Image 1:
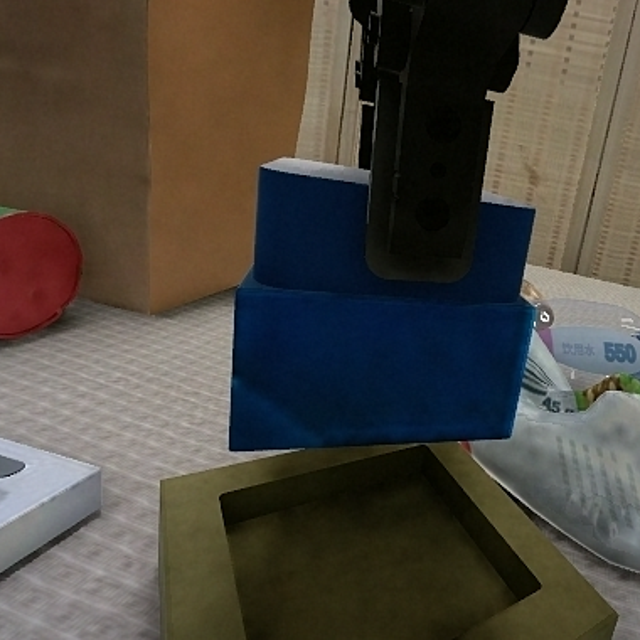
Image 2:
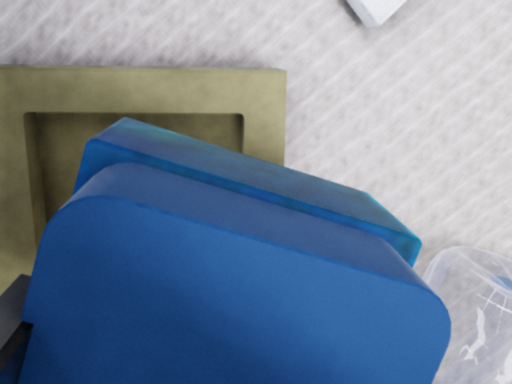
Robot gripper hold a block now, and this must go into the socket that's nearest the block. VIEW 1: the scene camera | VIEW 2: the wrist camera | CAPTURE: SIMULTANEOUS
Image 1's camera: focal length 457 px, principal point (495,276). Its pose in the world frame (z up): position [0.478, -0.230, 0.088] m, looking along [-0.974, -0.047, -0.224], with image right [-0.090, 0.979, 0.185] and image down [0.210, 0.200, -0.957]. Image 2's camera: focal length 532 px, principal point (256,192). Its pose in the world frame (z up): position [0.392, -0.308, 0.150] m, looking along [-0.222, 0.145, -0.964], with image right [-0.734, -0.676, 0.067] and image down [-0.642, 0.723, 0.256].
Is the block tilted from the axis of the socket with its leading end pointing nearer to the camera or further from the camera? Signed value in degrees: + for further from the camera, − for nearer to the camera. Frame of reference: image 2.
+1
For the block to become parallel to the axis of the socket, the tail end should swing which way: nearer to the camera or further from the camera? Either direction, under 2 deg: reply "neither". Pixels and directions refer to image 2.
neither
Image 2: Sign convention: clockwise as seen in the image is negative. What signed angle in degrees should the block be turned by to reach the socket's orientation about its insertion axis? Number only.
18
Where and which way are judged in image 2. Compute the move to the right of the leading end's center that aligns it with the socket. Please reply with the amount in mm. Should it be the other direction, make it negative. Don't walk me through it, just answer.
-24
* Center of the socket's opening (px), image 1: (374,539)
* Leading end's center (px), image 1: (374,378)
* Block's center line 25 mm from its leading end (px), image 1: (383,298)
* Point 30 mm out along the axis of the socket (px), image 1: (389,441)
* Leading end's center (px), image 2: (212,274)
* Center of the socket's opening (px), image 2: (139,217)
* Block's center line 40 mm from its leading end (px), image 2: (211,359)
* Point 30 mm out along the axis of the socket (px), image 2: (123,251)
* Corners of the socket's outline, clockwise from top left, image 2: (22,111), (244,113), (242,309), (42,313)
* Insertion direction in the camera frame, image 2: [-0.07, -0.26, 0.96]
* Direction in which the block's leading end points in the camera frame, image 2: [-0.07, -0.24, 0.97]
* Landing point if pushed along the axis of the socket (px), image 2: (213,230)
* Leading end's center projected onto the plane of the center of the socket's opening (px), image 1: (360,480)
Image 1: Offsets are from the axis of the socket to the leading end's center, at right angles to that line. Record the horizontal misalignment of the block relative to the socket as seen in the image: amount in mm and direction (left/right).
7 mm left
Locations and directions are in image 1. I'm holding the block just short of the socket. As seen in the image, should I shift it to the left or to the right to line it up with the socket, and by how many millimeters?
To the right, 7 mm
